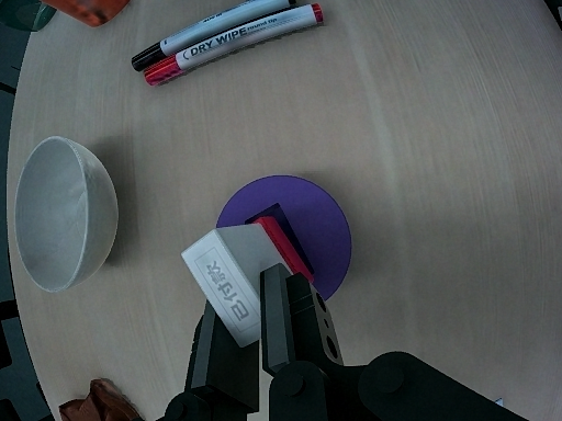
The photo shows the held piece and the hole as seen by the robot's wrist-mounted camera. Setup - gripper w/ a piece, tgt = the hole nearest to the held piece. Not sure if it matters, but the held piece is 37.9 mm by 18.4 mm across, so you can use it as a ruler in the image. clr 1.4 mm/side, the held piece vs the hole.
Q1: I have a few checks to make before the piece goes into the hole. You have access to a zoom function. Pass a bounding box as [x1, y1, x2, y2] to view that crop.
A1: [180, 160, 340, 320]
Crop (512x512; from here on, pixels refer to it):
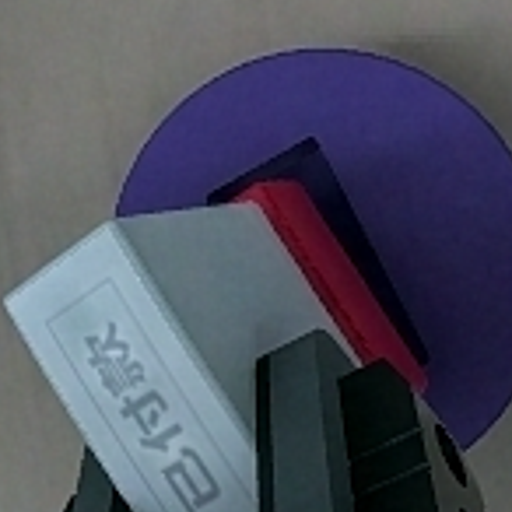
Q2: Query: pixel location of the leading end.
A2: (315, 310)
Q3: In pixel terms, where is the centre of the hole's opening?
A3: (315, 277)
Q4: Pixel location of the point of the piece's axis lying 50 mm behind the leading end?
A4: (209, 380)
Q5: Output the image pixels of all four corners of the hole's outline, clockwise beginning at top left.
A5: (204, 196), (314, 134), (432, 361), (316, 417)
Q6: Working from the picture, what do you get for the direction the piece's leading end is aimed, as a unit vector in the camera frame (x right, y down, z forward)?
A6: [0.22, 0.00, 0.98]
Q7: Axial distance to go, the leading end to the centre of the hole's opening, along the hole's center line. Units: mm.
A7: Can't tell exactly from nearly end-on: roughly 0 to 7 mm. A look from the side would help.
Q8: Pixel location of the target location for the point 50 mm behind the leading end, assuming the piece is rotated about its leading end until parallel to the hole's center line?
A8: (206, 366)
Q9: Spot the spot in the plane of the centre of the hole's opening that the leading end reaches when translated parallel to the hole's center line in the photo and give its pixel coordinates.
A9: (320, 308)
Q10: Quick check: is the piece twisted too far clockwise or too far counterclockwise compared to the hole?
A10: counterclockwise
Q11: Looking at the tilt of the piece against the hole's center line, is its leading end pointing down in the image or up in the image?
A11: Up
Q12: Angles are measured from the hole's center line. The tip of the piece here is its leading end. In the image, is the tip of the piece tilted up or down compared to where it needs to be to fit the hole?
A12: up
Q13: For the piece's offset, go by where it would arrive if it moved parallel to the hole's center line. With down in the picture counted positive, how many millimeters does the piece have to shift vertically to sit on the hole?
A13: -4.9 mm
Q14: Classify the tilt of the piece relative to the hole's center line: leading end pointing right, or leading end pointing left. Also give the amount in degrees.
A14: 0 degrees
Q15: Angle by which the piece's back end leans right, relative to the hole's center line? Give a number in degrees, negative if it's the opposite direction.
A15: 0
